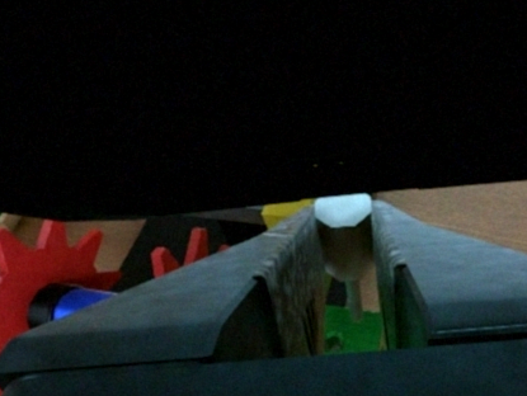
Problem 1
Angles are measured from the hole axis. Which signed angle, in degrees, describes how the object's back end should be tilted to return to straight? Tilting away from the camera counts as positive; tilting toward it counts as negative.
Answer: -6°
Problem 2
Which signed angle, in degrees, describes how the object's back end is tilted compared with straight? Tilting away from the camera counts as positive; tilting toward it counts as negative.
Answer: +6°
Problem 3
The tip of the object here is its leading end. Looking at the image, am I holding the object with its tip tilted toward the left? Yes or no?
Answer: Yes
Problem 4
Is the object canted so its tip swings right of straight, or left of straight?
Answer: Left
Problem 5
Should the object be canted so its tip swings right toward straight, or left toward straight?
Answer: Right
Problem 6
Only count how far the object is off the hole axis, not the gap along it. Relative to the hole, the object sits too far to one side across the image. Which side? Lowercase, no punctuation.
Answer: right
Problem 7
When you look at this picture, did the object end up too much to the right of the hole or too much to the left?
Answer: right
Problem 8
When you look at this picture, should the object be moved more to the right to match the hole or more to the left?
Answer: left
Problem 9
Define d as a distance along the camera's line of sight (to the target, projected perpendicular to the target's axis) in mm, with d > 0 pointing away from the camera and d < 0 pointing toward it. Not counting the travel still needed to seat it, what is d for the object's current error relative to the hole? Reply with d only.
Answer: 3
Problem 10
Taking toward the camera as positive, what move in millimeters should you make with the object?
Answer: 3 mm
